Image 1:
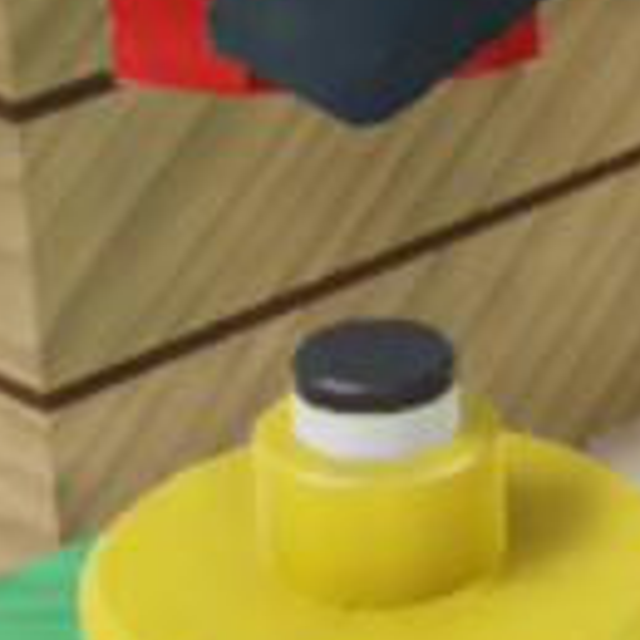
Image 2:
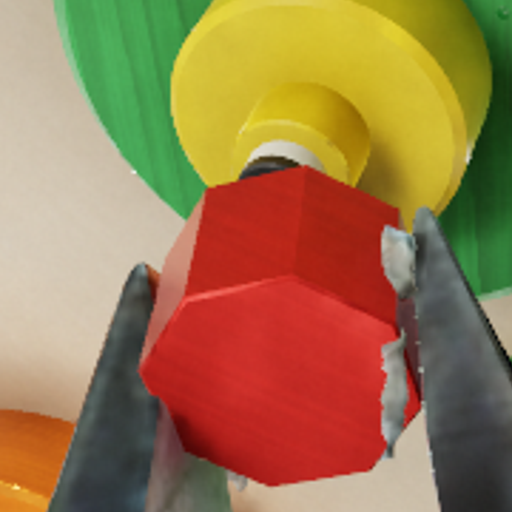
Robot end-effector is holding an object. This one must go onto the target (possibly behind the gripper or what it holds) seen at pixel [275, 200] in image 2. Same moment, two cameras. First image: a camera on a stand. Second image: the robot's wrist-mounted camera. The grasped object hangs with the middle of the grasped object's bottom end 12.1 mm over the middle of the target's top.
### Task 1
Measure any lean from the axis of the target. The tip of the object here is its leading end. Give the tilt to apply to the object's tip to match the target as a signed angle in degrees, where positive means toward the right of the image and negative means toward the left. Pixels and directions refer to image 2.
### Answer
+11°
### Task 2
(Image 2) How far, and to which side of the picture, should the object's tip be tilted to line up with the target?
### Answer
11° to the right
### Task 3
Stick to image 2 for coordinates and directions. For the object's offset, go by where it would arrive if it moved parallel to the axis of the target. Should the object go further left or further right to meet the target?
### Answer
left
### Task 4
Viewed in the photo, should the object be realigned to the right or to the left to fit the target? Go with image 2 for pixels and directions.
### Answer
Left
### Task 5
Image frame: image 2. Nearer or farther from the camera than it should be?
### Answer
nearer
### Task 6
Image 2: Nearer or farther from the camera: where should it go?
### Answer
farther
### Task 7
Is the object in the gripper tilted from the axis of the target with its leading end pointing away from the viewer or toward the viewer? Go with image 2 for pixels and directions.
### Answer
away
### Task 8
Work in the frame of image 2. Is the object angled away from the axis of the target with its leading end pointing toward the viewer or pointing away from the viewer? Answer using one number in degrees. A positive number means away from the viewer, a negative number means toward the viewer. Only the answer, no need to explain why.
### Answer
8
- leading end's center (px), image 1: [323, 68]
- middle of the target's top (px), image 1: [372, 350]
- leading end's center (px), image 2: [295, 270]
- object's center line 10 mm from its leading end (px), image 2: [285, 349]
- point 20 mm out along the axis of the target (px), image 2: [197, 345]
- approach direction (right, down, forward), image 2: [0.33, -0.62, 0.71]
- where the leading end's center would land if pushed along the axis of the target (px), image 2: [336, 184]
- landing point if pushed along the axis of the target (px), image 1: [336, 296]
